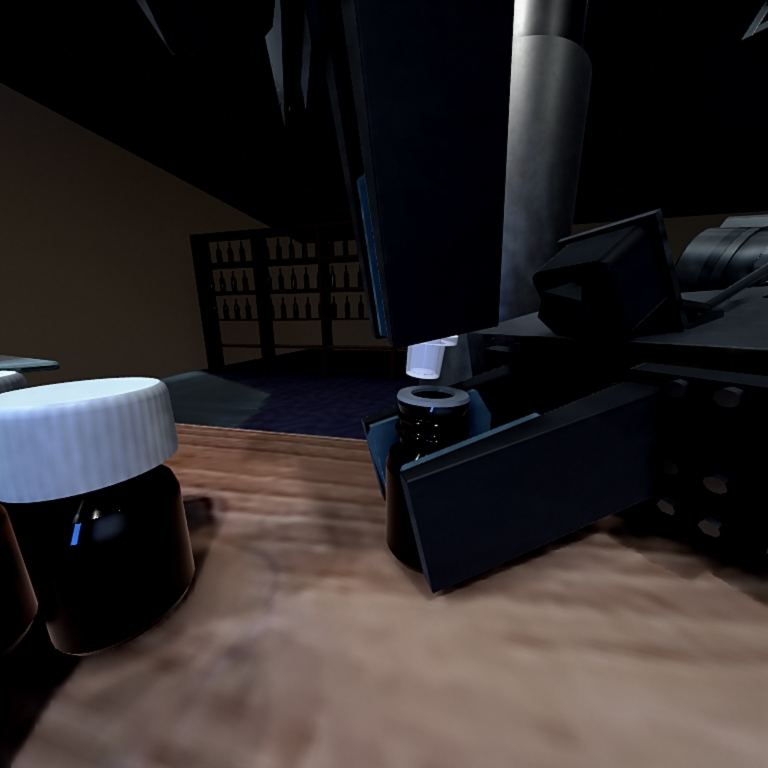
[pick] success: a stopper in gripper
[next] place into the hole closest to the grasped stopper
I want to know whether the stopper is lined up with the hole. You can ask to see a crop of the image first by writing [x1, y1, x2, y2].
[380, 320, 480, 420]
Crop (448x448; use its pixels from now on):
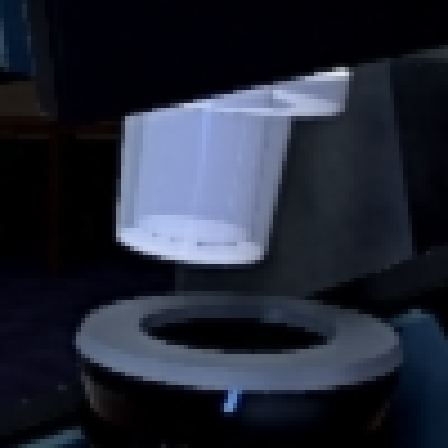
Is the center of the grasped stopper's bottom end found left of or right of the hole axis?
Left
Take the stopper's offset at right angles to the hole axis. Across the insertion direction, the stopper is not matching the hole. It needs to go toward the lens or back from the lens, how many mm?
Toward the lens, 9.6 mm.
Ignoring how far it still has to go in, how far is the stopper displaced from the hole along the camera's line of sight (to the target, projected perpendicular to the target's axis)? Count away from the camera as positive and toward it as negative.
+9.6 mm
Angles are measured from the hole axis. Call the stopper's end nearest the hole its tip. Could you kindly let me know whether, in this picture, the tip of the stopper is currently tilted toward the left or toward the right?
The tip is tilted toward the left.
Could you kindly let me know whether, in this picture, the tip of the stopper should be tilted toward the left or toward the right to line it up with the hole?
The tip should be tilted toward the right.
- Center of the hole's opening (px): (236, 327)
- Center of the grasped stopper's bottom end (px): (190, 244)
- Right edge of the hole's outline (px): (331, 330)
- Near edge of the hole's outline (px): (238, 352)
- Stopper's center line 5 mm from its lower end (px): (200, 171)
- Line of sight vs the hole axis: 76°
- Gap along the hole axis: 3.1 mm
